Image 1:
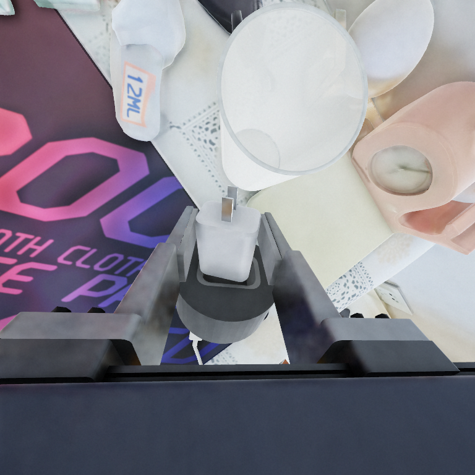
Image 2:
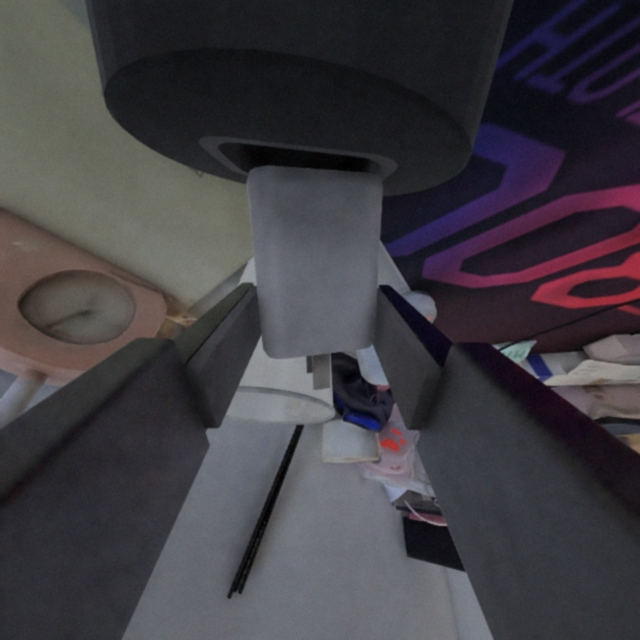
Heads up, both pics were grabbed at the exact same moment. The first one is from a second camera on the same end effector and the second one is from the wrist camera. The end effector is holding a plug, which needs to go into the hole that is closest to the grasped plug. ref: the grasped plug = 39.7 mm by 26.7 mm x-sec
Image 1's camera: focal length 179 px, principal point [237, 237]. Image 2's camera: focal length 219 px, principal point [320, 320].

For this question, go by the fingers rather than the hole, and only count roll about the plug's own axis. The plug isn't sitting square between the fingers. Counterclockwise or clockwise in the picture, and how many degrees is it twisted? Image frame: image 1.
Clockwise, 14°
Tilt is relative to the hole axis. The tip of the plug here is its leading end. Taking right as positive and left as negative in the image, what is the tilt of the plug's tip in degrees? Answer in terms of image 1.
5°
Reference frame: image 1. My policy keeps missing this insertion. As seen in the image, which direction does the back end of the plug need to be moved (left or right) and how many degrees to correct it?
Right, 5 degrees
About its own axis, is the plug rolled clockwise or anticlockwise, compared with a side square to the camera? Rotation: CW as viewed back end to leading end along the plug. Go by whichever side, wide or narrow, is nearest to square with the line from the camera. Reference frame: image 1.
clockwise
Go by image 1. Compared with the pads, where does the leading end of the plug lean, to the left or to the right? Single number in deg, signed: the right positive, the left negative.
2
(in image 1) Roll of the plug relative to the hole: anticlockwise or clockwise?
clockwise
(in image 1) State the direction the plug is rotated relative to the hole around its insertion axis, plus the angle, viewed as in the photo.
clockwise, 13°
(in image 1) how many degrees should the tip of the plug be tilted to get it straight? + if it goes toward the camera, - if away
+6°
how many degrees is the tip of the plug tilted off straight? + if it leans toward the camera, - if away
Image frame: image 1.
-6°
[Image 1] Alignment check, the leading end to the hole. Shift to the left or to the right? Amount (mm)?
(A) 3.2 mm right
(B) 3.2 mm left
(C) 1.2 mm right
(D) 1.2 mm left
A
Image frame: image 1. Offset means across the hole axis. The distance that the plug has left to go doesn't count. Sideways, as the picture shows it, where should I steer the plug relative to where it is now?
Further right
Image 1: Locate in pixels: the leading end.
[226, 266]
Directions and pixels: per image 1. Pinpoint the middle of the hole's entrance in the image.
[229, 268]
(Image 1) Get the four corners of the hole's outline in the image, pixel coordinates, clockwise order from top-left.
[205, 252], [253, 257], [256, 286], [200, 281]
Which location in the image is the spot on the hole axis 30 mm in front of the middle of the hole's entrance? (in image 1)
[235, 242]
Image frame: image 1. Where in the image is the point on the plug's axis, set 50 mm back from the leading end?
[229, 219]
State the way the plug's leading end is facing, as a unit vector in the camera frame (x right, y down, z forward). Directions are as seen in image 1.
[-0.08, 0.70, 0.71]
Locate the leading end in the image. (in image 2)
[312, 181]
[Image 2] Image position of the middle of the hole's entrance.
[302, 168]
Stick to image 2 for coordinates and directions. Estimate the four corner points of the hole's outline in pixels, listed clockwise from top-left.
[206, 139], [388, 160], [363, 187], [245, 174]
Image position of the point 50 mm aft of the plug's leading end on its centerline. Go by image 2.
[316, 332]
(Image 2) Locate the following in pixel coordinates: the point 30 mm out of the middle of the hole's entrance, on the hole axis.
[297, 267]
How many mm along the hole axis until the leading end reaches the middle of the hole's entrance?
3.1 mm
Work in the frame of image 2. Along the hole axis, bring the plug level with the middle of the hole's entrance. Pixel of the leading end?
[313, 169]
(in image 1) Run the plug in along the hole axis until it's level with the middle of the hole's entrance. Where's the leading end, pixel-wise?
[225, 268]
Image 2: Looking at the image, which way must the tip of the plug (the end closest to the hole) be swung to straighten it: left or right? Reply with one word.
right
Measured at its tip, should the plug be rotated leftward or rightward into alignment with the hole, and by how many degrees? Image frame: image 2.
Rightward, 6°
